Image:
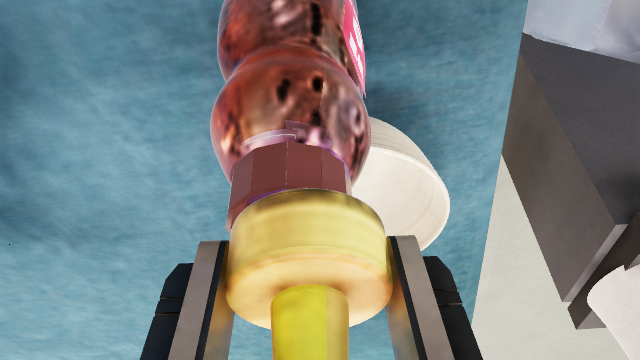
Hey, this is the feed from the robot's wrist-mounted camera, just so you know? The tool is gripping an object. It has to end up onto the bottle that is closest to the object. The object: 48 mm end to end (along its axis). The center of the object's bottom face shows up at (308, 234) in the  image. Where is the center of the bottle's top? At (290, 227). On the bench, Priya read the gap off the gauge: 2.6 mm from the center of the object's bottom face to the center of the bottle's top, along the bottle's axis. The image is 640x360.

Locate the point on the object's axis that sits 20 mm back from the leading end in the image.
(309, 303)
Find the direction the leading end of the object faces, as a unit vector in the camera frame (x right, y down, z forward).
[-0.04, -0.74, 0.67]
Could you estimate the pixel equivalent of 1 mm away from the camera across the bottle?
2.1
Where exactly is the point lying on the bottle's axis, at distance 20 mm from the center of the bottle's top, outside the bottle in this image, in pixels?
(288, 294)
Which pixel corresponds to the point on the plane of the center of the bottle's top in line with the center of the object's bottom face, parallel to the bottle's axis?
(307, 226)
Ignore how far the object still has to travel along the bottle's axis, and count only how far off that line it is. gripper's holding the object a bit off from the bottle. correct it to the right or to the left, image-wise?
to the left
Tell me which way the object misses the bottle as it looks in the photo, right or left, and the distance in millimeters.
Right, 4.9 millimeters
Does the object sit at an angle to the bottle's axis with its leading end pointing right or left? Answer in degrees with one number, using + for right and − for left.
0
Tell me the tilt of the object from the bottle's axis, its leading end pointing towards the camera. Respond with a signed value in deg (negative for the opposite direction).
-1
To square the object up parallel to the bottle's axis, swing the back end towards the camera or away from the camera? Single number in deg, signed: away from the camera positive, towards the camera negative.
1
